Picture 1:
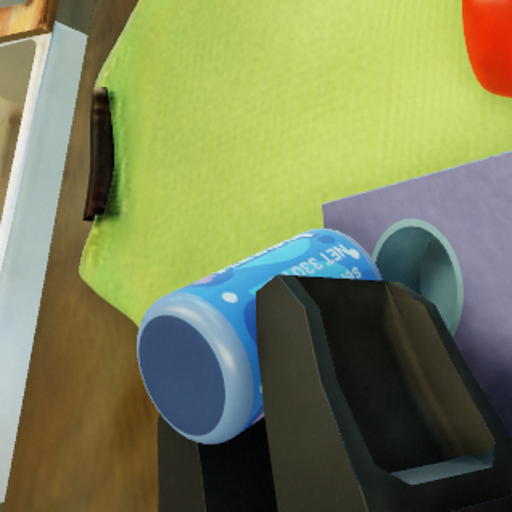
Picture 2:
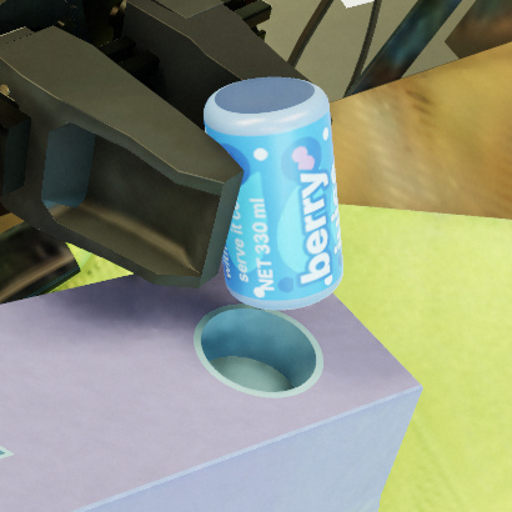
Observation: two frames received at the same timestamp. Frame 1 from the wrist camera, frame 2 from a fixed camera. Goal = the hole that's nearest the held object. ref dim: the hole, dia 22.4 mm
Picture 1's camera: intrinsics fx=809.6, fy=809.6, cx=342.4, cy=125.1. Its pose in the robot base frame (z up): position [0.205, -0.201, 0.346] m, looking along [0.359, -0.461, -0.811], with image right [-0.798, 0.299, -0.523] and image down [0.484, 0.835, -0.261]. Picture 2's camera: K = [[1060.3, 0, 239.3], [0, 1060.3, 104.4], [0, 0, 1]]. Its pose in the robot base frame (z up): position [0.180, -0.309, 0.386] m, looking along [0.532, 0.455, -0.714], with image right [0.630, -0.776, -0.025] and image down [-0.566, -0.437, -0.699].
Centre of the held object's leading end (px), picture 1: (341, 284)
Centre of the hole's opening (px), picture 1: (412, 287)
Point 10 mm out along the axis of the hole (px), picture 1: (371, 291)
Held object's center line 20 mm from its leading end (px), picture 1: (264, 329)
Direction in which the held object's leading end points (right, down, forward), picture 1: [0.59, -0.18, 0.79]
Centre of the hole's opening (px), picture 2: (258, 348)
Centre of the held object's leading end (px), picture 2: (285, 286)
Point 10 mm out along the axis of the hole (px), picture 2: (270, 307)
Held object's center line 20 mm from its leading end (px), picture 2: (273, 185)
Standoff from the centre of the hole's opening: 16.0 mm
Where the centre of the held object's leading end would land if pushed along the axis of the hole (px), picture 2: (265, 352)
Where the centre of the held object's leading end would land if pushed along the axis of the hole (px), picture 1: (409, 279)

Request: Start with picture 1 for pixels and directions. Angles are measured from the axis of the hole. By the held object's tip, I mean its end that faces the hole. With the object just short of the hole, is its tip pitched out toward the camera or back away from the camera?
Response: Back away from the camera

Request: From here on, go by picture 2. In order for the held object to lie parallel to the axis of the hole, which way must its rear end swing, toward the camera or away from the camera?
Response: Toward

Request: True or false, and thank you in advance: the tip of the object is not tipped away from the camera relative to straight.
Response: True
